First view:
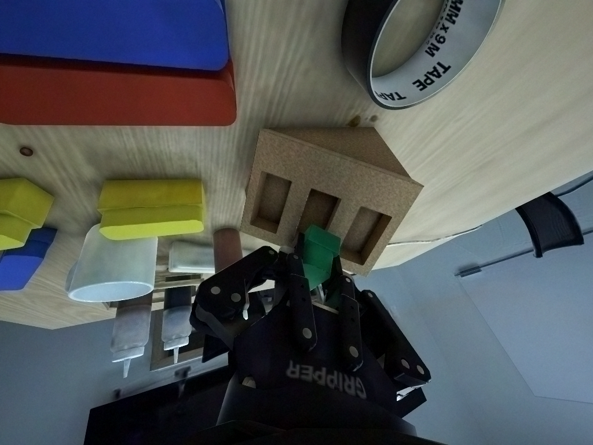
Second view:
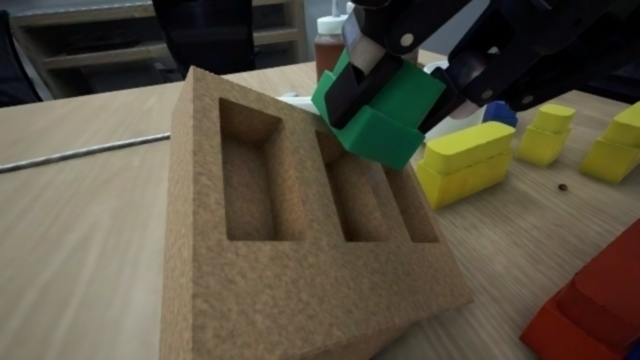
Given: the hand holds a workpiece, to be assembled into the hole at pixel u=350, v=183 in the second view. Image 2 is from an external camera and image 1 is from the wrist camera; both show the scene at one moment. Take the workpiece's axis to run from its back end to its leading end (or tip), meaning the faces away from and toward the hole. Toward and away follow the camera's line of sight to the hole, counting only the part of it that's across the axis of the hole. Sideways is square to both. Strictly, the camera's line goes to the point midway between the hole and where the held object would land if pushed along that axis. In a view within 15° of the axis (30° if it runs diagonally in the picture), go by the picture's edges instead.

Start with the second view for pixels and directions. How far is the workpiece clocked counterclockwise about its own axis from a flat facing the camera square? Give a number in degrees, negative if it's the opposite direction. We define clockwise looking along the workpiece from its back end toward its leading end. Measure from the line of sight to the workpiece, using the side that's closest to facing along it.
+31

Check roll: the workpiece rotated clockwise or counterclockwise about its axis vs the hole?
Clockwise

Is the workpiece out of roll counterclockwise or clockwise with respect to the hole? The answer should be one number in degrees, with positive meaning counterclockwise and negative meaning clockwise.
-11

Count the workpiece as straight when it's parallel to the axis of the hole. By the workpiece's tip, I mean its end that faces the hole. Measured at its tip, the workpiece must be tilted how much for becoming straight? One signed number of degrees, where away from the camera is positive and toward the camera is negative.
+12°

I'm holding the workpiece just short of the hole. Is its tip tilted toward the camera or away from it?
Toward the camera.
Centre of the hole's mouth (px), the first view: [315, 220]
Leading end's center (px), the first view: [311, 246]
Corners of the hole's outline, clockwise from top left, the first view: [310, 187], [341, 198], [319, 249], [292, 240]
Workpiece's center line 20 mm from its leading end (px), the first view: [307, 263]
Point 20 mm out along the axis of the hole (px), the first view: [313, 229]
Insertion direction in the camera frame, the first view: [0.17, -0.41, 0.89]
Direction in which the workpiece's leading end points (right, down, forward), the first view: [0.24, -0.71, 0.66]
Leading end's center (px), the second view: [350, 131]
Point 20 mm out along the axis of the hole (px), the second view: [379, 163]
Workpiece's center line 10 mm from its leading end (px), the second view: [360, 114]
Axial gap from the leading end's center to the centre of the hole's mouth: 14 mm
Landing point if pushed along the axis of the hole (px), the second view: [333, 147]
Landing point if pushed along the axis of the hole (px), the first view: [312, 239]
